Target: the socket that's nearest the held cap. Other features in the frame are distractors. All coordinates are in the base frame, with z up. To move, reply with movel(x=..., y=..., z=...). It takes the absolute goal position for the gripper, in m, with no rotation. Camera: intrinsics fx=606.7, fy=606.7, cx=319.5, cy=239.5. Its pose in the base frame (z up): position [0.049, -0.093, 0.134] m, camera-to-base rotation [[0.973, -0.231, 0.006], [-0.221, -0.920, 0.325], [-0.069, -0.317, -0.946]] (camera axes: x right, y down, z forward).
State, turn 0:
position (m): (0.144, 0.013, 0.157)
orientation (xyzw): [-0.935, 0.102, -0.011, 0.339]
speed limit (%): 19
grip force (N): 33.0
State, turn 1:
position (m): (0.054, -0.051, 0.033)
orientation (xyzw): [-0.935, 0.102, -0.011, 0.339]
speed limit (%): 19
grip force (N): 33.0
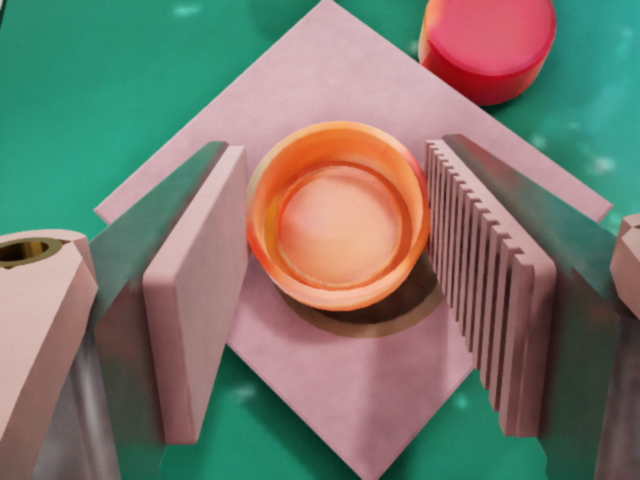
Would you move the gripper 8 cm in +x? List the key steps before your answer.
Now at (0.054, -0.051, 0.033)
Move by (0.080, 0.000, 0.000)
x: 0.054 + 0.080 = 0.134
y: -0.051 + 0.000 = -0.051
z: 0.033 + 0.000 = 0.033
=> movel(x=0.134, y=-0.051, z=0.033)
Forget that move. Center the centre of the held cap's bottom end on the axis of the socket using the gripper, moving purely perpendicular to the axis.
movel(x=0.058, y=-0.053, z=0.033)
